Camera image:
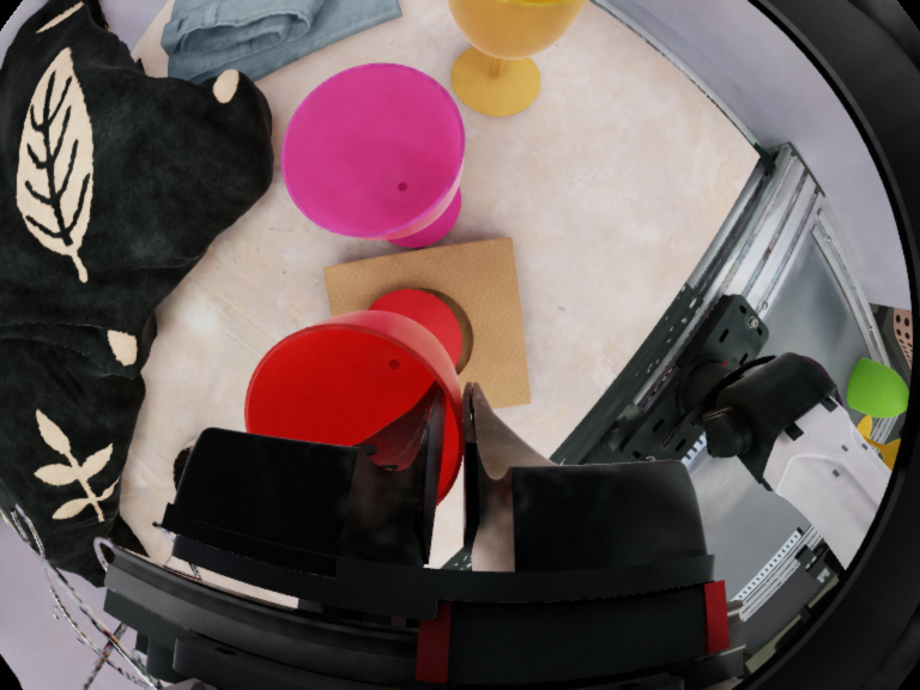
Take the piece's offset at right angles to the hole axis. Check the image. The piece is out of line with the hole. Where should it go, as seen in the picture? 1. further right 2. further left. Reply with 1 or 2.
1
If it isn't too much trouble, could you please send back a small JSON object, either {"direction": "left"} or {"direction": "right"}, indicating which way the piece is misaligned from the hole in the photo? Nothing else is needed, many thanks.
{"direction": "left"}
